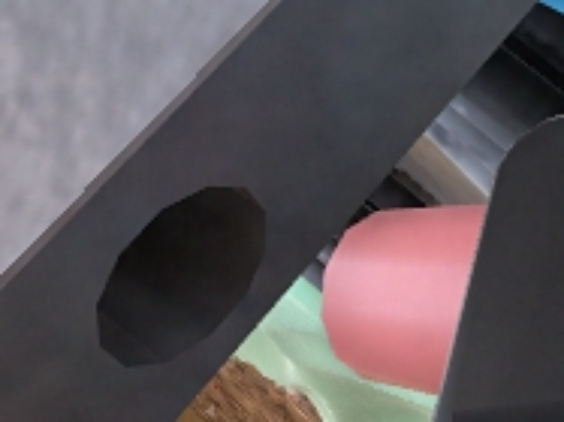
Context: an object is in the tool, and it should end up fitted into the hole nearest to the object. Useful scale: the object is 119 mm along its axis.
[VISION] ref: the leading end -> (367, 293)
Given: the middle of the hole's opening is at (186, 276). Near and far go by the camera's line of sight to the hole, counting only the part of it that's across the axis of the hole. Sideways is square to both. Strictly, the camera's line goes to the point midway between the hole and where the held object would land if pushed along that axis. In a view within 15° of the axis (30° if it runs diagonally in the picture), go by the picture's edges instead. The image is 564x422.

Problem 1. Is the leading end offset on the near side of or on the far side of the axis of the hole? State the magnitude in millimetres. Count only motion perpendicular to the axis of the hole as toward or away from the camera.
0 mm
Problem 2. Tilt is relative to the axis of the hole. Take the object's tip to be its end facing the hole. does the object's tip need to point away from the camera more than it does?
no
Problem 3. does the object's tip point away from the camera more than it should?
yes
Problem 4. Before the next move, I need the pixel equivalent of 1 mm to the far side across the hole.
8.2
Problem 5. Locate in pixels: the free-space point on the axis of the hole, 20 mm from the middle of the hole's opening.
(377, 419)
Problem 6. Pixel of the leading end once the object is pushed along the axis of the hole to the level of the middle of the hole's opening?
(245, 209)
